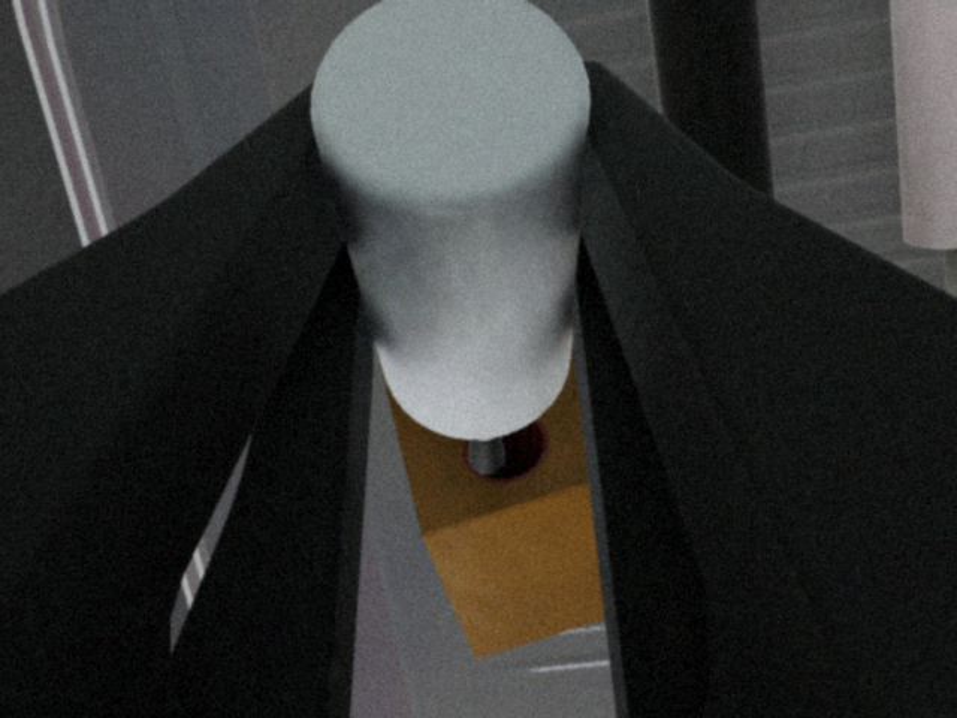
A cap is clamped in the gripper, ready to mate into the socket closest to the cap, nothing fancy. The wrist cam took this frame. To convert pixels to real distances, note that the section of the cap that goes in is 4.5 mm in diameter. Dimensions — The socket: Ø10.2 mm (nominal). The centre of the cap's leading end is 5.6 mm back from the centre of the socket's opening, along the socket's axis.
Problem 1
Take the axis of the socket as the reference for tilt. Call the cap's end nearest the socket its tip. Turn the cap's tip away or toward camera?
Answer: toward
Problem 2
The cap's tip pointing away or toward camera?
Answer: away
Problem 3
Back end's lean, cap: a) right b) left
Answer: a
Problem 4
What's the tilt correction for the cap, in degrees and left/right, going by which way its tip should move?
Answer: 4° right
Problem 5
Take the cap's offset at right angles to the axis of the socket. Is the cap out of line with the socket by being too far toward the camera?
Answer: Yes
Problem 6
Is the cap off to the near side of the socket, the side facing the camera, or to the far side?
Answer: near
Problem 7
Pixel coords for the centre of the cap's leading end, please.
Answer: (487, 457)
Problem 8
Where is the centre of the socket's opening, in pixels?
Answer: (505, 445)
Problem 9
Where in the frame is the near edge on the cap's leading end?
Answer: (492, 474)
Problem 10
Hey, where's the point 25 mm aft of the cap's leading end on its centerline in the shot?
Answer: (478, 375)
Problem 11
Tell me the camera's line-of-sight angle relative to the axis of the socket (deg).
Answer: 36
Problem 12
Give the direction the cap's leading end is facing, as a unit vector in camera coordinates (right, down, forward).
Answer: [0.04, 0.42, 0.91]
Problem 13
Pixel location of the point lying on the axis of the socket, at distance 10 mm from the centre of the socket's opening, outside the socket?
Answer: (492, 400)
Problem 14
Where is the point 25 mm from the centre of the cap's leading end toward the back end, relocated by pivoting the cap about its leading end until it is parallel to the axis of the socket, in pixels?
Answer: (446, 328)
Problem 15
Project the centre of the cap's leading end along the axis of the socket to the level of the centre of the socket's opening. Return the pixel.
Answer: (495, 482)
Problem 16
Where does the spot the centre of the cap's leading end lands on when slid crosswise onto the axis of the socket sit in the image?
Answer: (498, 420)
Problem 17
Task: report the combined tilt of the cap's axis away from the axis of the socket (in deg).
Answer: 16
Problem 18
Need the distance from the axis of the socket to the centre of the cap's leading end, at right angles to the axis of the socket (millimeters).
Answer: 6
